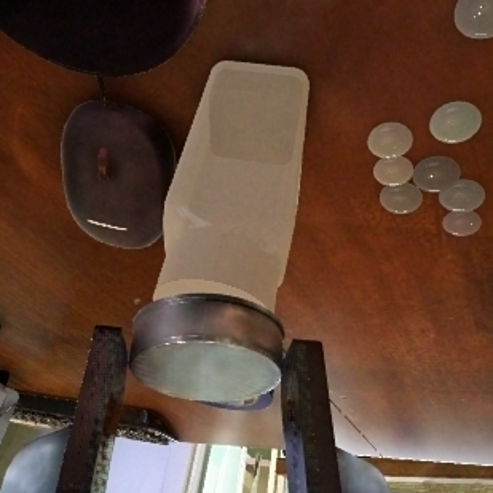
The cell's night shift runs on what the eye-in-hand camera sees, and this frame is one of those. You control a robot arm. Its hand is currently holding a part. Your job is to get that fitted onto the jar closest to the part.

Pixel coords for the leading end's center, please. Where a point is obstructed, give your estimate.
(208, 332)
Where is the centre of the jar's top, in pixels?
(211, 313)
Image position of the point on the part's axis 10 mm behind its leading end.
(205, 367)
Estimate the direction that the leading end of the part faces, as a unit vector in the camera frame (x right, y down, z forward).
[0.05, -0.73, 0.68]
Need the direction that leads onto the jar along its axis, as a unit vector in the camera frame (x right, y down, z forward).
[0.20, -0.73, 0.65]
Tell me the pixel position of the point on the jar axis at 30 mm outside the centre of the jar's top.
(188, 416)
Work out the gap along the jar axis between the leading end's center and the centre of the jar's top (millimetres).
8.3
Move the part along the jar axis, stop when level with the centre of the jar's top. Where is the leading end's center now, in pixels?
(214, 306)
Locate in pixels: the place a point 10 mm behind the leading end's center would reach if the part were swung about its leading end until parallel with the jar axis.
(200, 366)
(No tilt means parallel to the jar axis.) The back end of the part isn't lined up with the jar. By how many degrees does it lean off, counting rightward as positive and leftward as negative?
+8.5°
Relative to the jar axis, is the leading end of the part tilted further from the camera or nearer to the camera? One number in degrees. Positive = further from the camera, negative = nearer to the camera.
2.3
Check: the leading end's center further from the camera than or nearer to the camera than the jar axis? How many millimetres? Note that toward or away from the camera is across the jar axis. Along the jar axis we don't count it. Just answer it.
4.7 mm nearer
